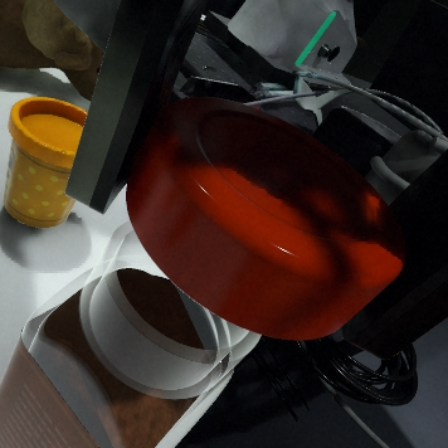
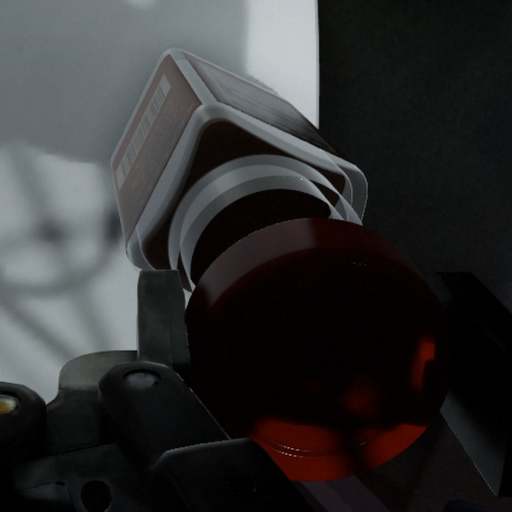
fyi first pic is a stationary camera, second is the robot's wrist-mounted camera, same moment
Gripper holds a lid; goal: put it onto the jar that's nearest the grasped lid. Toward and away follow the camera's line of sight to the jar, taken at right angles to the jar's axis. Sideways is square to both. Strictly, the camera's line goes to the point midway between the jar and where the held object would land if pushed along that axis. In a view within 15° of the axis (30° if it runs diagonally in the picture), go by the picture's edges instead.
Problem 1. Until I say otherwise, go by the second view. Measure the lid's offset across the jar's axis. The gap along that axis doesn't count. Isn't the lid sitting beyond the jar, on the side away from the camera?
Yes
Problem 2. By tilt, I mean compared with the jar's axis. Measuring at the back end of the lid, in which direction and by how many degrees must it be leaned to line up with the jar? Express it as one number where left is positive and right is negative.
-3°
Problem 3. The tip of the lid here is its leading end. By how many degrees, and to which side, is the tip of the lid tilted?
3° to the right
